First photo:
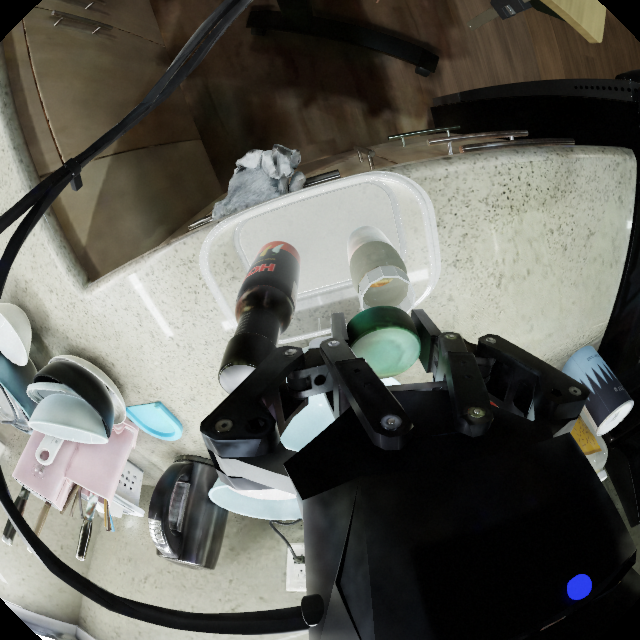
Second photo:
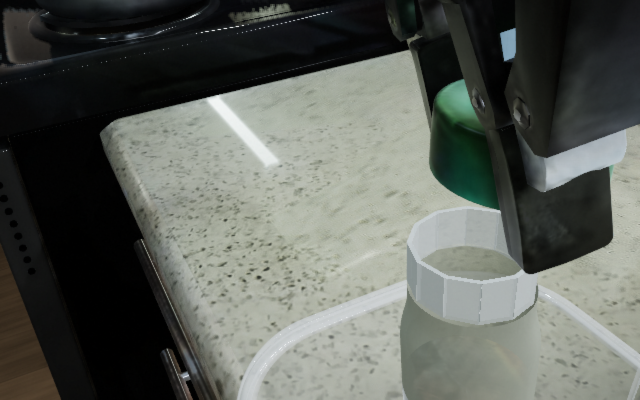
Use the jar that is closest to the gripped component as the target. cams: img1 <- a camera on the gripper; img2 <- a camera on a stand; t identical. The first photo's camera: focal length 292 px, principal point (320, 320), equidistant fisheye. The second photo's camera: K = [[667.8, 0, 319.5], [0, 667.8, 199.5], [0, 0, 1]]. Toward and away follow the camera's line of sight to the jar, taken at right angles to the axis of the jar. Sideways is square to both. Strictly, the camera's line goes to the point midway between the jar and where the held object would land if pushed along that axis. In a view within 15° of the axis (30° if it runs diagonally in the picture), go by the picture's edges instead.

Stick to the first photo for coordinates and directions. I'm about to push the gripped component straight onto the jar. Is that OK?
No. Swing the gripped component's rear end 3° to the near side, pivoting on its leading end. Move the gripped component 12 mm right and 2 mm to the near side. Then slide it straight on.
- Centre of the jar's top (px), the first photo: (388, 300)
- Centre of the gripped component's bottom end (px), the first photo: (378, 334)
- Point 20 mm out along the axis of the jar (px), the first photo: (395, 318)
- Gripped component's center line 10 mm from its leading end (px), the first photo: (381, 346)
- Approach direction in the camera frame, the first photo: [0.00, -0.59, 0.81]
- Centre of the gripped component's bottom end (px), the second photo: (516, 172)
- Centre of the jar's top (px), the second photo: (473, 241)
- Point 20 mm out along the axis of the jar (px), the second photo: (478, 179)
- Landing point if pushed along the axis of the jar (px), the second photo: (507, 260)
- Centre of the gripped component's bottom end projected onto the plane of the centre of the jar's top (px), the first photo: (372, 307)

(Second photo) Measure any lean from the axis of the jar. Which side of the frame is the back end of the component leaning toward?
Right

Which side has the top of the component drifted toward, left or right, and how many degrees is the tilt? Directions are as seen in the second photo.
Right, 2°
